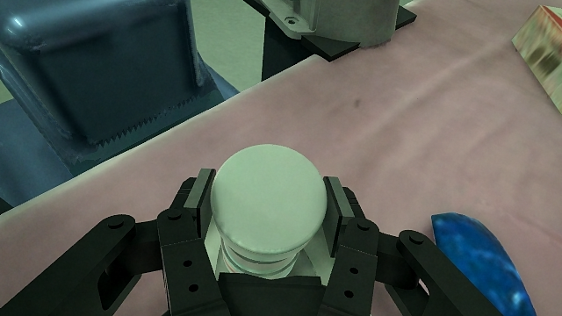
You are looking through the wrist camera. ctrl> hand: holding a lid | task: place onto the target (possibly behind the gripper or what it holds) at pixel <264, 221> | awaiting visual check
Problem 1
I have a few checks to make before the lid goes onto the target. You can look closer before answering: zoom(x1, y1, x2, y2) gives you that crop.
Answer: zoom(170, 130, 340, 300)
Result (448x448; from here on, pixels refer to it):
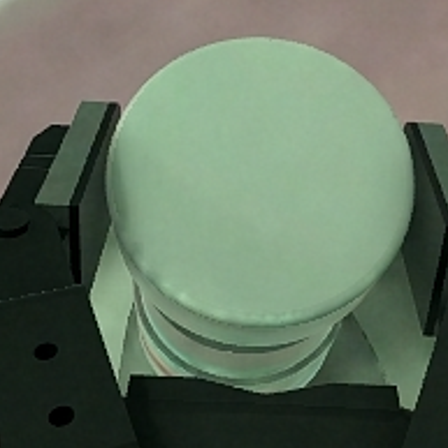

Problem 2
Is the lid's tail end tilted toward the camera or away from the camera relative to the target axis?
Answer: toward

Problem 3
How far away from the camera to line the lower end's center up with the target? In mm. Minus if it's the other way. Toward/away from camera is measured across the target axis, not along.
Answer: -4

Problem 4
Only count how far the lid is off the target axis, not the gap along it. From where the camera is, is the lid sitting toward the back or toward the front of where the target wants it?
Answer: back
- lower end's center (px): [256, 202]
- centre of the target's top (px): [248, 241]
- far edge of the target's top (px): [263, 147]
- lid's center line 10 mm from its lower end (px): [260, 184]
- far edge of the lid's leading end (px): [275, 81]
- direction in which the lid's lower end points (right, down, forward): [-0.10, 0.48, 0.87]
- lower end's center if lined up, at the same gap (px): [251, 221]
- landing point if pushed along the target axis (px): [253, 223]
